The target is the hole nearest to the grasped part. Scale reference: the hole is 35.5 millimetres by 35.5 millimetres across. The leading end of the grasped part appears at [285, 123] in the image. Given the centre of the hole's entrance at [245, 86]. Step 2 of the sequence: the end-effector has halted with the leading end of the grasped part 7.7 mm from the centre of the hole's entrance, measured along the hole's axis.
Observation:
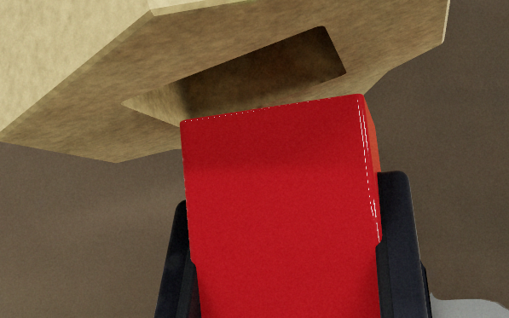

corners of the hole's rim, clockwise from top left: [117, 103], [323, 23], [347, 73], [190, 131]
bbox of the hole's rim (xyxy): [117, 23, 347, 131]
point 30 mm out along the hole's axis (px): [296, 244]
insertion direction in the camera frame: [-0.30, -0.94, 0.17]
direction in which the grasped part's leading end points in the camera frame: [-0.10, -0.98, 0.16]
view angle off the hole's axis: 75 deg
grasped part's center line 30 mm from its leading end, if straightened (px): [336, 277]
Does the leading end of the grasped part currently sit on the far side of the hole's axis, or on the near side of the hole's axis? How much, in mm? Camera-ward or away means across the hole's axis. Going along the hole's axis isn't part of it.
far side, 5.2 mm
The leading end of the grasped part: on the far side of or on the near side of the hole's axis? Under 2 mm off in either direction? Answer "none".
far side
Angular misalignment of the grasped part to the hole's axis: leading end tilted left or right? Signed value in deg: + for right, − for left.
+12
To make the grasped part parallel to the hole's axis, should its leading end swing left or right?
left
